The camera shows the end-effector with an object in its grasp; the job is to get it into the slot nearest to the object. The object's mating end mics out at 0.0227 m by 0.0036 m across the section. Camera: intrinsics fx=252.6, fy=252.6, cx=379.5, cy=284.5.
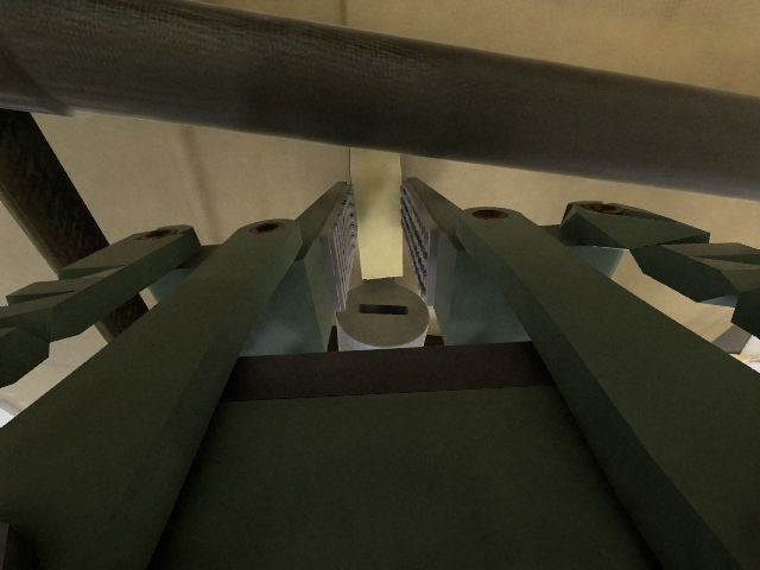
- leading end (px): (382, 277)
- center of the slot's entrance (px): (383, 309)
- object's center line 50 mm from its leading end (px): (376, 180)
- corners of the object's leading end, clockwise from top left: (361, 277), (401, 273), (403, 276), (362, 281)
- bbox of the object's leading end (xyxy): [361, 273, 403, 281]
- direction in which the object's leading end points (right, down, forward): [0.06, 0.85, 0.52]
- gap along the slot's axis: 9 mm
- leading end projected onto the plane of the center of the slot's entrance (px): (381, 289)
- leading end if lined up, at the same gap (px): (384, 296)
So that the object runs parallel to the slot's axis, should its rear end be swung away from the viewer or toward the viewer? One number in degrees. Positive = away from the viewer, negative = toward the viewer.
-6
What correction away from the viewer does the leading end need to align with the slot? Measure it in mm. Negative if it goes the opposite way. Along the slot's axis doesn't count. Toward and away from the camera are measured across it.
-17
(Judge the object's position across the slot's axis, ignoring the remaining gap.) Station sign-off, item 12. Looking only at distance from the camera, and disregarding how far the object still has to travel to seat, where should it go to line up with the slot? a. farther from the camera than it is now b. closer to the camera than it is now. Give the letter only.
b
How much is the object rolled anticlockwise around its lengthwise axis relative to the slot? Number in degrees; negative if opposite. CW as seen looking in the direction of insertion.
7
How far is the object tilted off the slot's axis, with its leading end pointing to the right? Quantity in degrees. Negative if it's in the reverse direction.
7
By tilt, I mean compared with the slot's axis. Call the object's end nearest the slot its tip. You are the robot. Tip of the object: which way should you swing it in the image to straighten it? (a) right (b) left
b
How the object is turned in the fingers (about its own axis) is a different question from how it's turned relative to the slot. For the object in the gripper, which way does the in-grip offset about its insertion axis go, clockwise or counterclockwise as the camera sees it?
counterclockwise
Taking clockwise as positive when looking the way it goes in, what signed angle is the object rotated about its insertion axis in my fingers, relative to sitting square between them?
-5°
